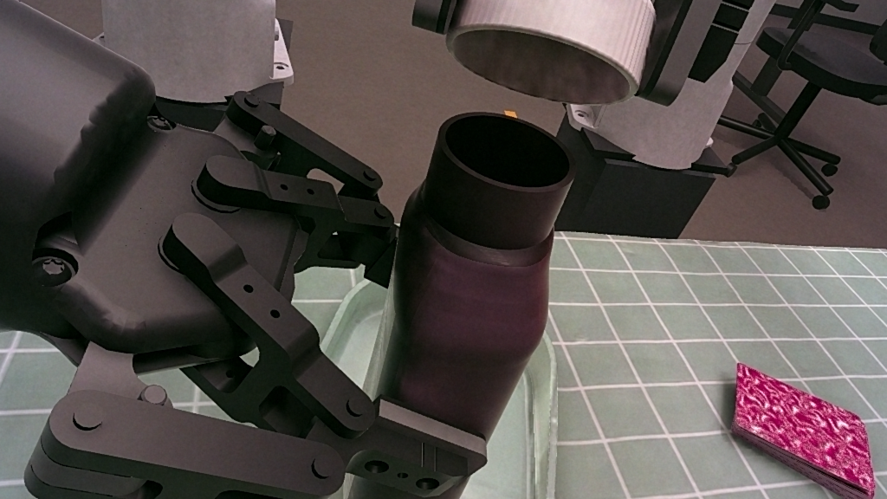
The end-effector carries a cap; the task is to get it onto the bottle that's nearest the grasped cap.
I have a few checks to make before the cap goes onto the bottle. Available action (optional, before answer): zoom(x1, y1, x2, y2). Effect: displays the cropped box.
zoom(300, 0, 690, 390)
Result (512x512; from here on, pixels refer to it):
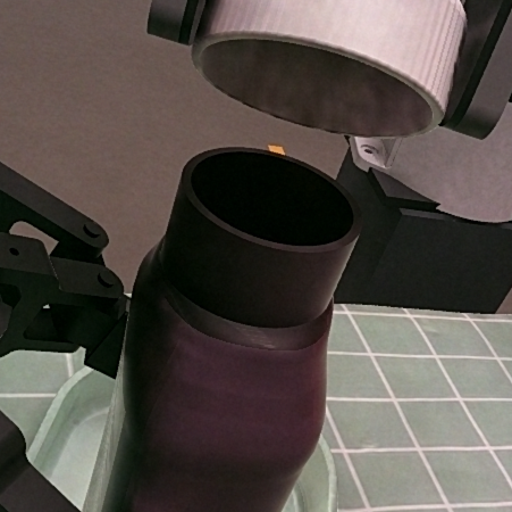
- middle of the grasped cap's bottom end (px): (312, 93)
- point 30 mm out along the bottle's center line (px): (329, 36)
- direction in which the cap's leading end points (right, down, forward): [-0.28, 0.96, 0.02]
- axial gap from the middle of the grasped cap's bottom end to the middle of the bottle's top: 22 mm
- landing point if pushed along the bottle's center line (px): (271, 208)

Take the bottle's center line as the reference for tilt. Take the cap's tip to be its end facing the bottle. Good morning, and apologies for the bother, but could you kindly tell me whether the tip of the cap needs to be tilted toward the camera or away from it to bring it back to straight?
Away

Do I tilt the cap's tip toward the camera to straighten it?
No.

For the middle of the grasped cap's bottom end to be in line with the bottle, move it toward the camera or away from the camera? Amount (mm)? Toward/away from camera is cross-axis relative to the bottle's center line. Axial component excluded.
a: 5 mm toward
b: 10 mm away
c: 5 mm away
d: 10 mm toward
c
